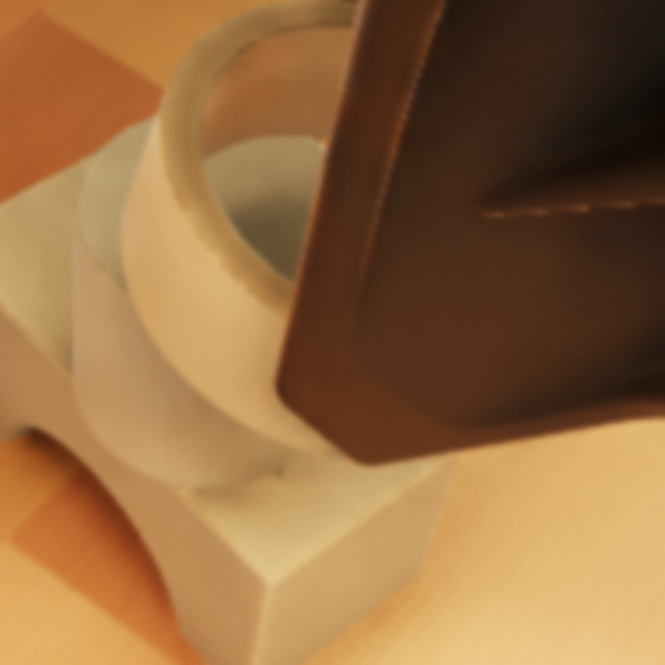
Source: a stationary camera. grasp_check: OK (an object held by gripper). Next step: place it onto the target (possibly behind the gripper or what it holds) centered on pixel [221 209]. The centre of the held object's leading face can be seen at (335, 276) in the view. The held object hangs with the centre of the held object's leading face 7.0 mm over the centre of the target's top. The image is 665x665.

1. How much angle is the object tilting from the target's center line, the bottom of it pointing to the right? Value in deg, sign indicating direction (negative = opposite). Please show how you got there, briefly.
Bottom at (335, 276)
10 mm back along its center line: (372, 207)
If it were straight, that would be at (350, 201)
The difference has a component of 22.3 px to the right
At about 11.49 px/mm, that's 22.3 / 11.49 = 1.9 mm
Its tail end leans asin(1.9 / 10) = 11° that way, so its bottom points to the left
=> -11
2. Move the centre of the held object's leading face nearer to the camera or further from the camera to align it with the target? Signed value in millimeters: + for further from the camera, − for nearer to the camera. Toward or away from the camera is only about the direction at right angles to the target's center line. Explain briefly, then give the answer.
Bottom at (335, 276), target at (221, 209)
Gap along the axis ≈ 7.0 mm
Pushed straight on, it lands at (326, 323)
Its miss has a component of 96.0 px nearer to the camera
Scale that way ≈ 7.84 px/mm
Offset = 96.0 / 7.84 = 12.2 mm
=> +12.2
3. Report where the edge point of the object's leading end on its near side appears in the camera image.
(312, 456)
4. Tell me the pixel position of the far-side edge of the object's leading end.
(355, 120)
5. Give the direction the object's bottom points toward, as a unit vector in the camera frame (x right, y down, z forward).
[-0.32, 0.52, 0.79]
